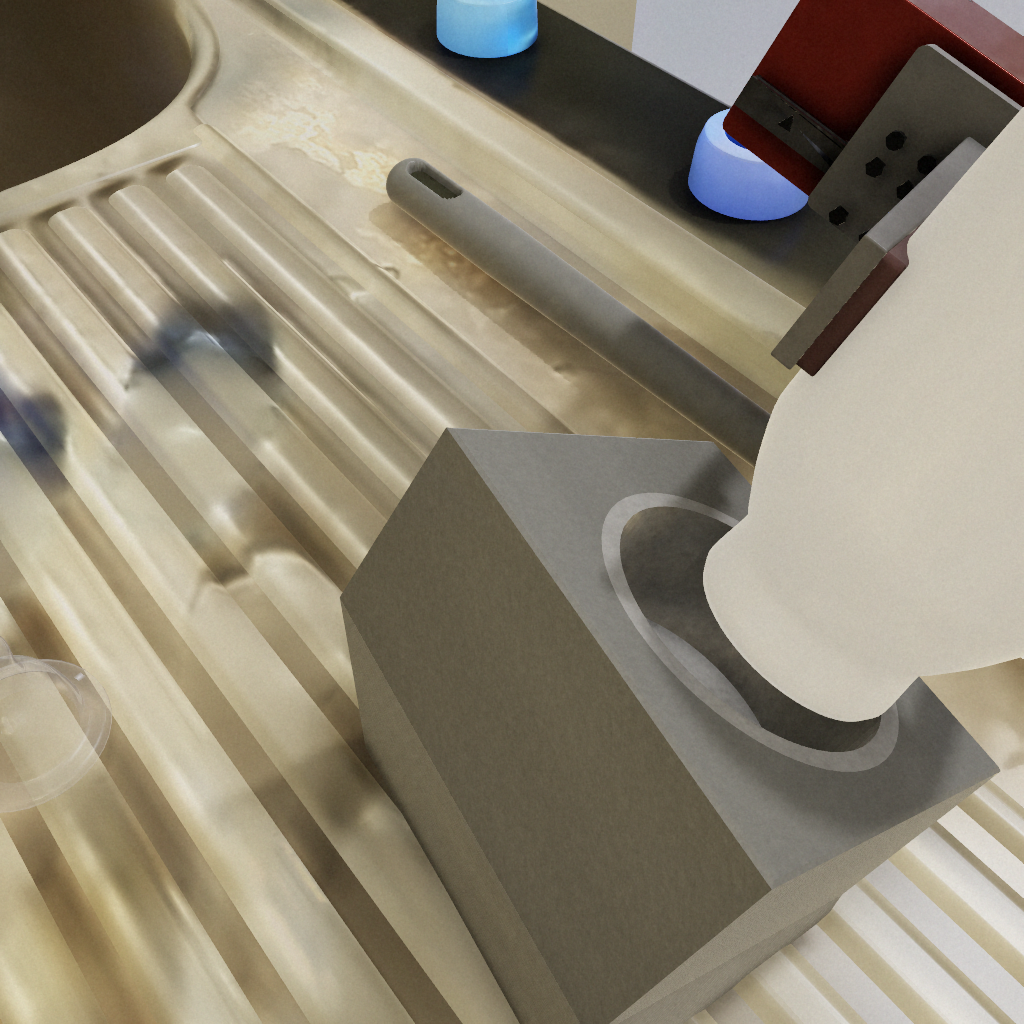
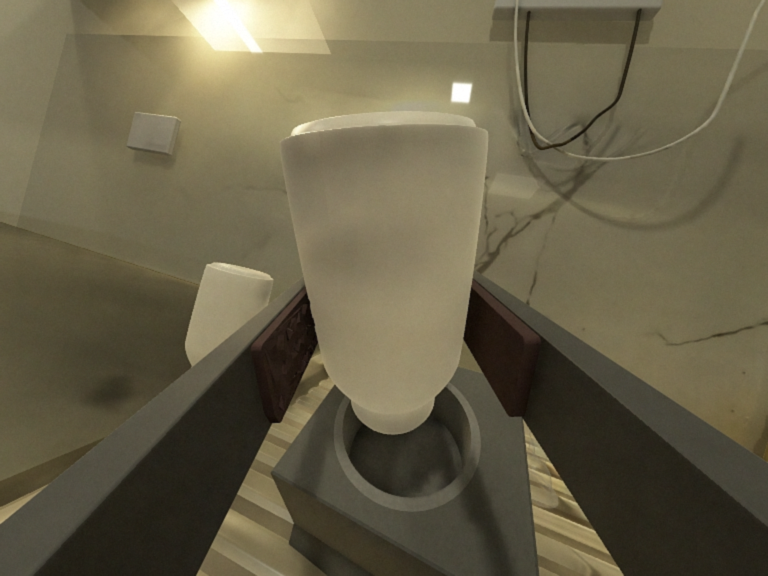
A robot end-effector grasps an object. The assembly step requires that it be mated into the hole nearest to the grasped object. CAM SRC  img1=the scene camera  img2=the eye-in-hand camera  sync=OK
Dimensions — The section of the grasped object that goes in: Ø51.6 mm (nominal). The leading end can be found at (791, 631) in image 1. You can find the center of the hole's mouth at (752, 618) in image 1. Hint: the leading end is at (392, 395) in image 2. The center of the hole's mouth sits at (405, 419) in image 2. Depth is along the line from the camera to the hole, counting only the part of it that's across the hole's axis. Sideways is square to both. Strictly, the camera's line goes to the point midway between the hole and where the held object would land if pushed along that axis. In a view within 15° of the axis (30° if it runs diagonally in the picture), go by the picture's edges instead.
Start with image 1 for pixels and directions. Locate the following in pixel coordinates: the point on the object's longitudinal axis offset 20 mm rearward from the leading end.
(876, 549)
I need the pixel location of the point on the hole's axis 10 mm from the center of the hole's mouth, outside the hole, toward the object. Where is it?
(789, 580)
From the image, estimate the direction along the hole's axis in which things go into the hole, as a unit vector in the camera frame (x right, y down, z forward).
[-0.50, 0.70, 0.51]
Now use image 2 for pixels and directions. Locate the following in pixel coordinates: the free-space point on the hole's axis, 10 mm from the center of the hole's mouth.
(405, 404)
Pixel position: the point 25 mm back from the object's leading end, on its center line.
(390, 352)
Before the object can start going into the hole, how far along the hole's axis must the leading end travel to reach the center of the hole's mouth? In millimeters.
7 mm
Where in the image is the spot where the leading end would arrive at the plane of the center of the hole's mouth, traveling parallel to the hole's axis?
(392, 404)
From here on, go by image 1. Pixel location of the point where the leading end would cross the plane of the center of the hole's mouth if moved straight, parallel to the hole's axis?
(766, 656)
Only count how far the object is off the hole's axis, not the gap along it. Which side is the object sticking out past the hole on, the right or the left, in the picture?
right
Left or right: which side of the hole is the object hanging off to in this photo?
right
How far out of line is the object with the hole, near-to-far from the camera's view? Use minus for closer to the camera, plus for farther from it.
-7 mm
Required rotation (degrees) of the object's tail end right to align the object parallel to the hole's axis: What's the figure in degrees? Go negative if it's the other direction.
-1
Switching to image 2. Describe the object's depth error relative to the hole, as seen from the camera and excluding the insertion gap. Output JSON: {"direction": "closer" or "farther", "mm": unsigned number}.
{"direction": "farther", "mm": 7}
